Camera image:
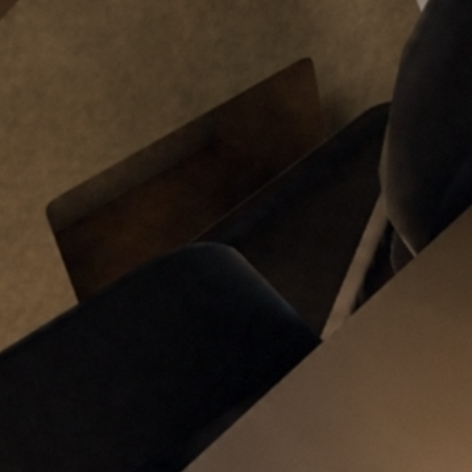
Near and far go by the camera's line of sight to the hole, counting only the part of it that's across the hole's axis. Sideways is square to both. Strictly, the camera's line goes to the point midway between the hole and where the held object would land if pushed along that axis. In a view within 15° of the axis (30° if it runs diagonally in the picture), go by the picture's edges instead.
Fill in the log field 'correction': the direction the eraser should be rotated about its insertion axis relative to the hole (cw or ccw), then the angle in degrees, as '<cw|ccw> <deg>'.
cw 8
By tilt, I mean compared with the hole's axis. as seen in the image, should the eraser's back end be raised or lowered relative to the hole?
it should be lowered.
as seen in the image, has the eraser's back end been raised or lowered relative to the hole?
it's been raised.
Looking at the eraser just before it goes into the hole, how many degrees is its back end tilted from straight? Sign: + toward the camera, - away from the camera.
+6°
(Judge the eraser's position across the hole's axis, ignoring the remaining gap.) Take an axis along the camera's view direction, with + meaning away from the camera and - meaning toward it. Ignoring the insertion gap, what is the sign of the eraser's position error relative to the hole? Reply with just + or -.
+
